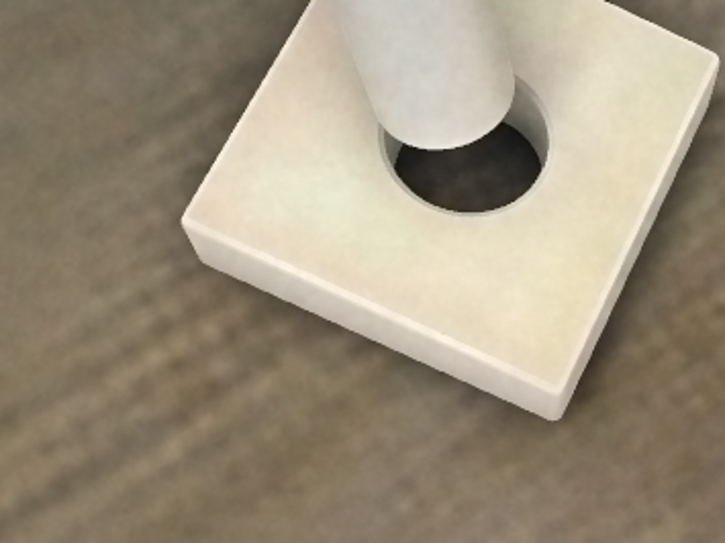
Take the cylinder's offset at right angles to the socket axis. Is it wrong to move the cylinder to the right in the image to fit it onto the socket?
No
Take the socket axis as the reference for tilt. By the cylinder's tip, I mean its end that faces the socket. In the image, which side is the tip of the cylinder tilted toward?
Right
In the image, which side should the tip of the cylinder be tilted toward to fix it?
Left
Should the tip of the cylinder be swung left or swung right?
It should be swung left.
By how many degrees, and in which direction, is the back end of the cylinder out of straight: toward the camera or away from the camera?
10°, away from the camera
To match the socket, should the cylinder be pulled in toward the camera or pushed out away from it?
Pulled in
